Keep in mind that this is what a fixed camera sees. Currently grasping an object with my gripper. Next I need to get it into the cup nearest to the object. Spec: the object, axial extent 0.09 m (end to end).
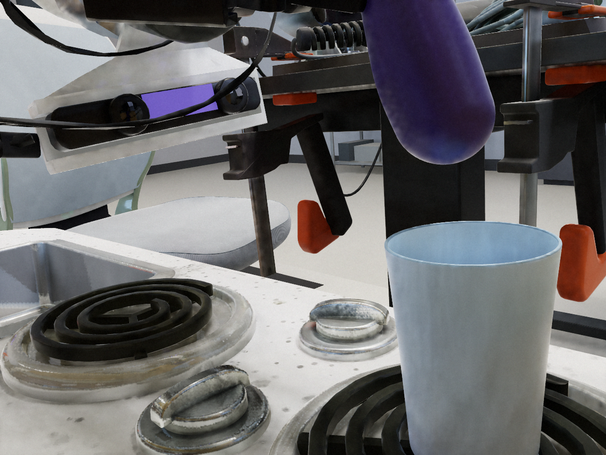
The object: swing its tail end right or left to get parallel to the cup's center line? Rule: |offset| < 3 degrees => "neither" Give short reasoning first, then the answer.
Lower end at [459, 161]
30 mm back along its center line: [428, 67]
If it were straight, that would be at [458, 57]
The difference has a component of 30.6 px left
At about 3.52 px/mm, that's 30.6 / 3.52 = 8.7 mm
Its tail end leans asin(8.7 / 30) = 17° that way, so its lower end points right
Answer: Right

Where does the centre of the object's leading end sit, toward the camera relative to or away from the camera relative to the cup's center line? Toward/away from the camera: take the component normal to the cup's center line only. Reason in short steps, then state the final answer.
Lower end at [459, 161], cup at [469, 240]
Gap along the axis ≈ 21.0 mm
Pushed straight in, it lands at [461, 230]
Its miss has a component of 10.0 px away from the camera
Scale that way ≈ 0.86 px/mm
Offset = 10.0 / 0.86 = 11.6 mm
Answer: Away

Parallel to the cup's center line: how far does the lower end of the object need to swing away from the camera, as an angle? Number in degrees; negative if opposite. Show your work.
If it were straight, the object would be seen about 83° from end-on
It's seen about 94° from end-on
Its tail end leans 94 - 83 = 11° away from the camera, so its lower end points toward the camera
Answer: 11
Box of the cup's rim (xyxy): [388, 221, 558, 264]
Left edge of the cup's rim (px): [387, 240]
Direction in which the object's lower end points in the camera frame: [0.30, 0.95, -0.05]
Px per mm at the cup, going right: 3.6
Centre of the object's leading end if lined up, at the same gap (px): [468, 166]
